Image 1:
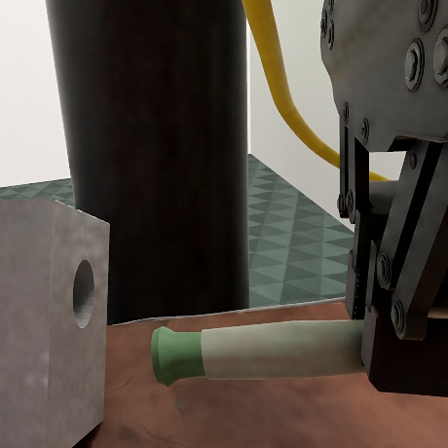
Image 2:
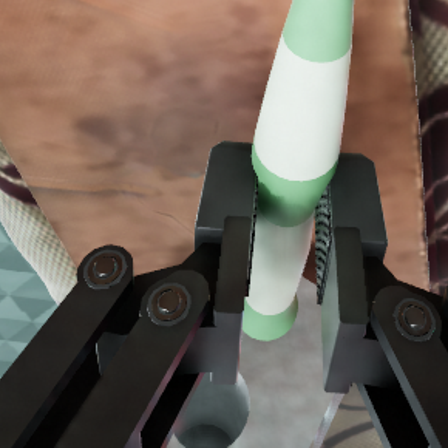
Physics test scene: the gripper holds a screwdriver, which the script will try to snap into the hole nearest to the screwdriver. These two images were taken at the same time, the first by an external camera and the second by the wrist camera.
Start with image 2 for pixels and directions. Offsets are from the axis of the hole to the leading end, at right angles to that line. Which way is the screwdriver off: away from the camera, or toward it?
away

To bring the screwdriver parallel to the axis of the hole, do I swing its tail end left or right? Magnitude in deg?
1° right

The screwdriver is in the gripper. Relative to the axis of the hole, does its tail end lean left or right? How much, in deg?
1° left

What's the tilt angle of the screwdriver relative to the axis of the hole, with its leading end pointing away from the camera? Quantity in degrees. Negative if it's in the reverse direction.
9

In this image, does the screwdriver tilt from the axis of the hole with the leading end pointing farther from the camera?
Yes
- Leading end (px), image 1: [158, 356]
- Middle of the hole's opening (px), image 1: [84, 293]
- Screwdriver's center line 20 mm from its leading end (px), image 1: [239, 352]
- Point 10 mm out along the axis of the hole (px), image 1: [118, 295]
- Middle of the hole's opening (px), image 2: [209, 404]
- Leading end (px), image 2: [265, 307]
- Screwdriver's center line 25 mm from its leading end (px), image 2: [274, 259]
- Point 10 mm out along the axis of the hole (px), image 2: [212, 383]
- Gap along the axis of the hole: 22 mm
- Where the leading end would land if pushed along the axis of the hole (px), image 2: [256, 355]
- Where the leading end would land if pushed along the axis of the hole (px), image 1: [78, 349]
